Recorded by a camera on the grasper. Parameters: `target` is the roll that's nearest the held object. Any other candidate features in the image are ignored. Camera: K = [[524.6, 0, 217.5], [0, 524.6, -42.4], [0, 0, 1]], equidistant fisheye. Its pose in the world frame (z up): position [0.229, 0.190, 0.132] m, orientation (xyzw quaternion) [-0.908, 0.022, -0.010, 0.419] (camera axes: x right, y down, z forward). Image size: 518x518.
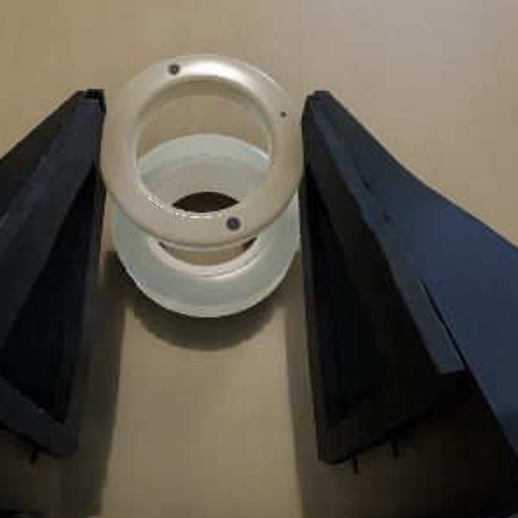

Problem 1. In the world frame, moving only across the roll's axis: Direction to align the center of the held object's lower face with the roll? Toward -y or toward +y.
-y
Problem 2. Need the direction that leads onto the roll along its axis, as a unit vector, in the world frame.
[0.00, 0.00, -1.00]
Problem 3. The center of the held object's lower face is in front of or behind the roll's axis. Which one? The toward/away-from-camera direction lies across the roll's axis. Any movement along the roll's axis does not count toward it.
Behind
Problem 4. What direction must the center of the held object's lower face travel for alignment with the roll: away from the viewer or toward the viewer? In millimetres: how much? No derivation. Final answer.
Toward, 4 mm
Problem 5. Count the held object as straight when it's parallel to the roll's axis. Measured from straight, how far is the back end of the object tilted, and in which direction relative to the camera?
10°, toward the camera
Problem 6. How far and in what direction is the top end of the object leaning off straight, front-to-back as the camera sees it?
10° toward the camera
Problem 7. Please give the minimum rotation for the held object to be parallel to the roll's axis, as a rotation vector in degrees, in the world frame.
[-10, 0, 0]
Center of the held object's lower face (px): (202,156)
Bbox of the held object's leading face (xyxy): [105, 70, 299, 252]
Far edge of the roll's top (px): (201,132)
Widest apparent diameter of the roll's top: 190 px
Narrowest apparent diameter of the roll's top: 171 px
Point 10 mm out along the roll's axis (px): (204,195)
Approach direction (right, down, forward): [0.00, 0.76, 0.65]
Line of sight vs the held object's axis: 18°
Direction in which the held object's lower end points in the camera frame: [-0.01, 0.64, 0.77]
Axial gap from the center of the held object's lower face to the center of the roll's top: 21 mm
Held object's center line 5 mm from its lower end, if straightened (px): (201,144)
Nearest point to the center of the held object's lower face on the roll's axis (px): (203,173)
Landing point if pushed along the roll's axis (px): (204,197)
